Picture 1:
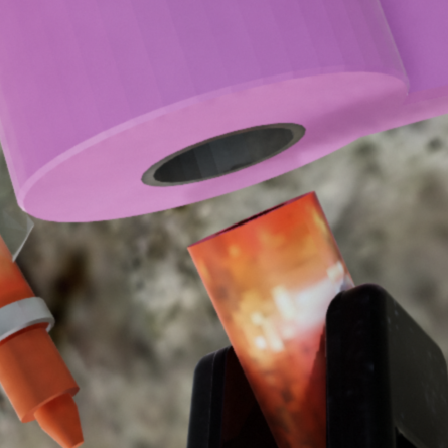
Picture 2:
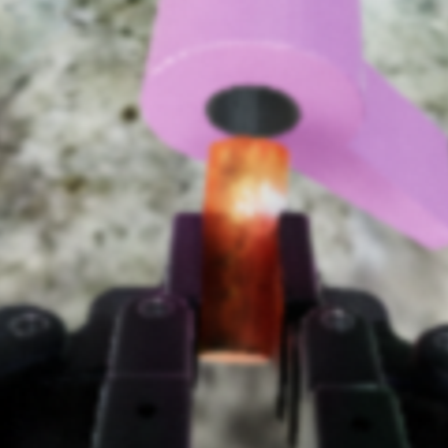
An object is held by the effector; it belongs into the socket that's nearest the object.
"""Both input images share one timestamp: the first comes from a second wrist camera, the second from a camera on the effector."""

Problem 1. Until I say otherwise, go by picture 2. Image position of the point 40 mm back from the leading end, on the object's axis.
(234, 354)
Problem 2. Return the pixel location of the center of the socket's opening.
(253, 112)
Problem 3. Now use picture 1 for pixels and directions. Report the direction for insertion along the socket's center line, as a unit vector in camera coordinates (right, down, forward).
[-0.33, -0.93, 0.15]
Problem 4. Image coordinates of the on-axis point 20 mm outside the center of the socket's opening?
(271, 298)
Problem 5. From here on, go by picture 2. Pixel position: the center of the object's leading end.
(249, 151)
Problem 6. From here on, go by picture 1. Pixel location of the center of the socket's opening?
(225, 156)
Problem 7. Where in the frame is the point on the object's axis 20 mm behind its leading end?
(310, 352)
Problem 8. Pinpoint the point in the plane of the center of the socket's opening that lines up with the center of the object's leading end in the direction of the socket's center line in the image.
(231, 157)
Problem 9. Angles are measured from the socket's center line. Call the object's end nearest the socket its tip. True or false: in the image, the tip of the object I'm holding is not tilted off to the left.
False
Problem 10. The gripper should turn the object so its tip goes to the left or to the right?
So the tip goes to the right.
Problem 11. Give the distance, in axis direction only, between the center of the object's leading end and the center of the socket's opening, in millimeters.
9 mm
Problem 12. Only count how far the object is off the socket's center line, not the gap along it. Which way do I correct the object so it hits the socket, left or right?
left
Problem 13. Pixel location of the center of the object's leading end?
(251, 218)
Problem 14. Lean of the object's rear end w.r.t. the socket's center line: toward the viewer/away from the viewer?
Away
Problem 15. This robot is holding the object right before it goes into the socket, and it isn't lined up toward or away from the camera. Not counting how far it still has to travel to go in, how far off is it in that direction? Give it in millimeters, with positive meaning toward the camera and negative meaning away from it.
-2 mm
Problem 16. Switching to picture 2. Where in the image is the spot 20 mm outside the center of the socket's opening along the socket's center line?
(247, 194)
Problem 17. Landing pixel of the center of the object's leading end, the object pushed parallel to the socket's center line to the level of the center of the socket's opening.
(251, 117)
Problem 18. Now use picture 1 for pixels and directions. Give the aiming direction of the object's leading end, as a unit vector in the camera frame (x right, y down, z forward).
[-0.40, -0.92, -0.04]
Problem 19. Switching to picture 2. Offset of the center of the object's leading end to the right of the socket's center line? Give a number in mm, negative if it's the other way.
0
